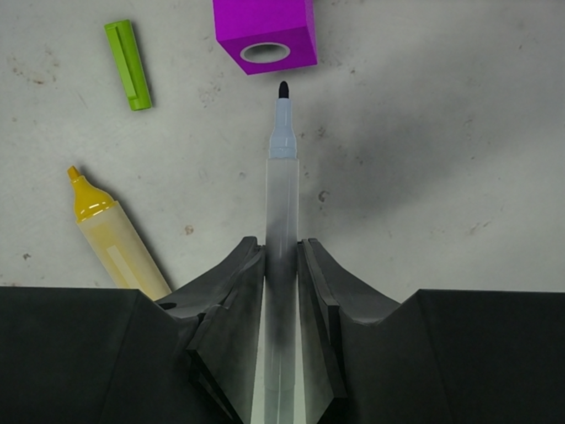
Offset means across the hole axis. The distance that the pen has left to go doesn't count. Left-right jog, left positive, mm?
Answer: 6.3 mm
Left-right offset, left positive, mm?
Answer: -6.3 mm
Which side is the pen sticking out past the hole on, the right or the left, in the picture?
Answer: right
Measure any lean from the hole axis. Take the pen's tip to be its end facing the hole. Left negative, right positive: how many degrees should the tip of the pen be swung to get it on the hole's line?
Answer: -6°
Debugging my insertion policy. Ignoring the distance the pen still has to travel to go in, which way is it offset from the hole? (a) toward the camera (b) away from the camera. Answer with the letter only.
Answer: b
